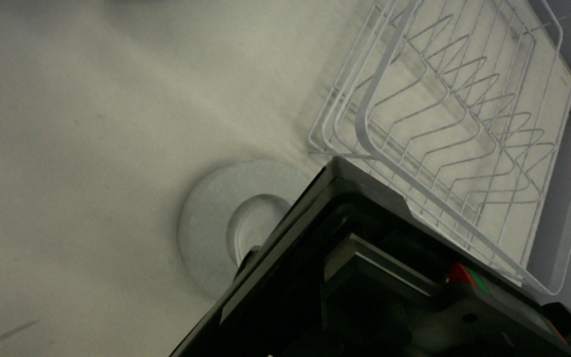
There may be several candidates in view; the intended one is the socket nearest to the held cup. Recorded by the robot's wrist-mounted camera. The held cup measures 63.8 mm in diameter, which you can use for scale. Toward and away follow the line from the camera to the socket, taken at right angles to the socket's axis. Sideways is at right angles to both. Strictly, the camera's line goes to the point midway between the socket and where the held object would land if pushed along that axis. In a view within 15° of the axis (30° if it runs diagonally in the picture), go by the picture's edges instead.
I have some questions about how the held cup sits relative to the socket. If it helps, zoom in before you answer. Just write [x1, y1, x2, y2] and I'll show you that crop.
[190, 160, 350, 320]
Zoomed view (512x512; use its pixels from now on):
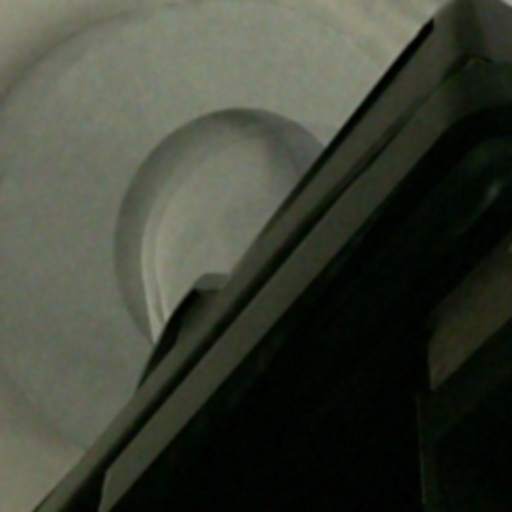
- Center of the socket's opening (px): (240, 239)
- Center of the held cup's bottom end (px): (284, 255)
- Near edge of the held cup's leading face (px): (156, 197)
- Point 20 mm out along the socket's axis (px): (277, 251)
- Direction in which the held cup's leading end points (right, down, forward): [-0.12, -0.25, 0.96]
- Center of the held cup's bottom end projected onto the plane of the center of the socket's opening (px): (238, 239)

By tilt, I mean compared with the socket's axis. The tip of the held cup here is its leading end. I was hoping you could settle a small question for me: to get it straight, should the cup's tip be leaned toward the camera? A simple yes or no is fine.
Yes

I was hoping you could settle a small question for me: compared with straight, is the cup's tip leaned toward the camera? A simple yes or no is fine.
No

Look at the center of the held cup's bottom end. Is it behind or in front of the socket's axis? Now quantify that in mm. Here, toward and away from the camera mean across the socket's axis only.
0.4 mm in front

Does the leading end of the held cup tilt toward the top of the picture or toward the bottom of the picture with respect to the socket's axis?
Up
